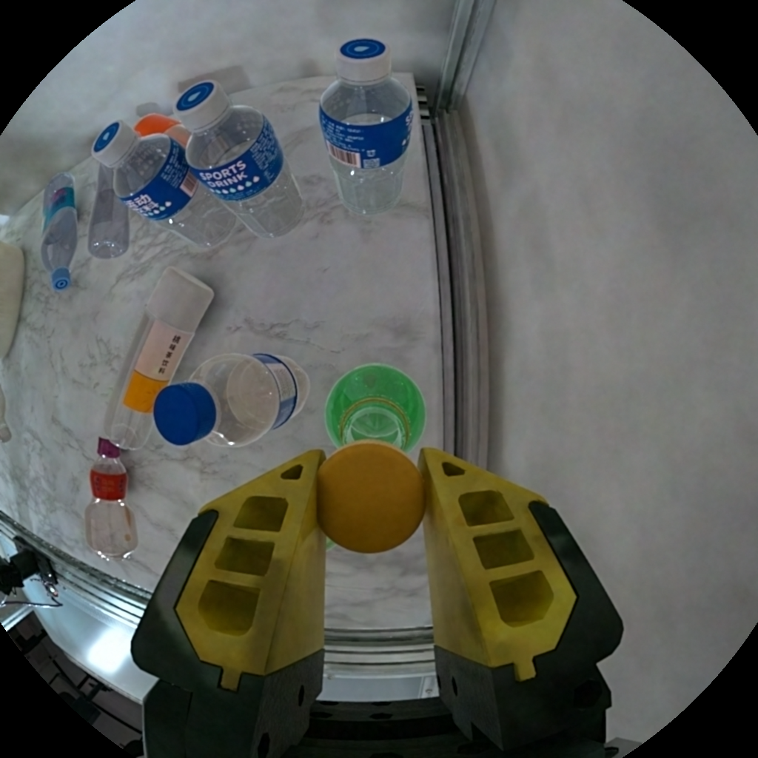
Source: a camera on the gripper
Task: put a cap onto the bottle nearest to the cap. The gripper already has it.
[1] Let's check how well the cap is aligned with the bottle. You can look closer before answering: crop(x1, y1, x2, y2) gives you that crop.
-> crop(240, 400, 430, 590)
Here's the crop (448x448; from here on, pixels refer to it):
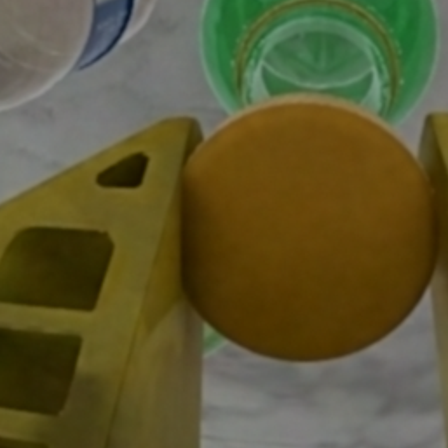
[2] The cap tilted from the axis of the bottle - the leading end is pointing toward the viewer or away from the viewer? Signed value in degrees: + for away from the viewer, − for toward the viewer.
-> 11
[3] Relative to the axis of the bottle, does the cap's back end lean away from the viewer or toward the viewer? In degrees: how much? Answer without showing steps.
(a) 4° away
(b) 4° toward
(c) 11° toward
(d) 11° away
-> c
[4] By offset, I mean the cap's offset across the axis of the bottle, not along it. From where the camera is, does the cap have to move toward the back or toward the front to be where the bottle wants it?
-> front
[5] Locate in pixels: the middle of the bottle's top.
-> (316, 94)
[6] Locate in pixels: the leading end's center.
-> (305, 215)
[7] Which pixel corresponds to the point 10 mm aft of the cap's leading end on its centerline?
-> (303, 234)
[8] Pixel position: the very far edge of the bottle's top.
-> (311, 164)
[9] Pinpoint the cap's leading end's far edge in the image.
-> (297, 328)
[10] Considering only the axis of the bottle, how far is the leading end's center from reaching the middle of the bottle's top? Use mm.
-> Can't tell exactly when looking along the axis: roughly 29 to 42 mm. A look from the side would settle it.
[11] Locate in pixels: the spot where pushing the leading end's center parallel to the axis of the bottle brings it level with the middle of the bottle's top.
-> (311, 127)
